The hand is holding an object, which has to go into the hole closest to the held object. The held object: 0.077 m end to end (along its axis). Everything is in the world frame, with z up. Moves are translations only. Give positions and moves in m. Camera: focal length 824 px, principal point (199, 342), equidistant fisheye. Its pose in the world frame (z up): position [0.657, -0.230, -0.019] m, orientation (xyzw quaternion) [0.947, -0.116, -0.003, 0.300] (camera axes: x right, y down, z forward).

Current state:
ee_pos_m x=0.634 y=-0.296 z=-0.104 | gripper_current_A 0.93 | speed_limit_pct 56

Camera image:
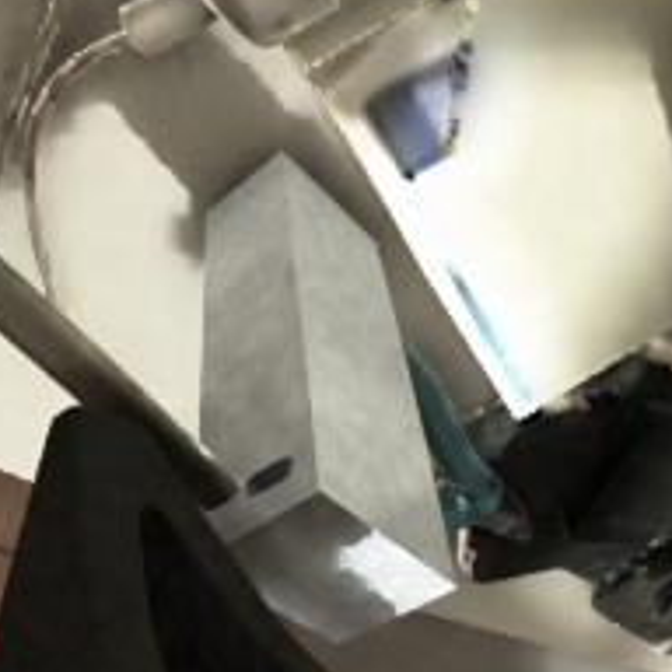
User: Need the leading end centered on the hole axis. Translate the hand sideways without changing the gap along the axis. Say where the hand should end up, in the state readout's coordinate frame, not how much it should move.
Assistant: x=0.639 y=-0.293 z=-0.106
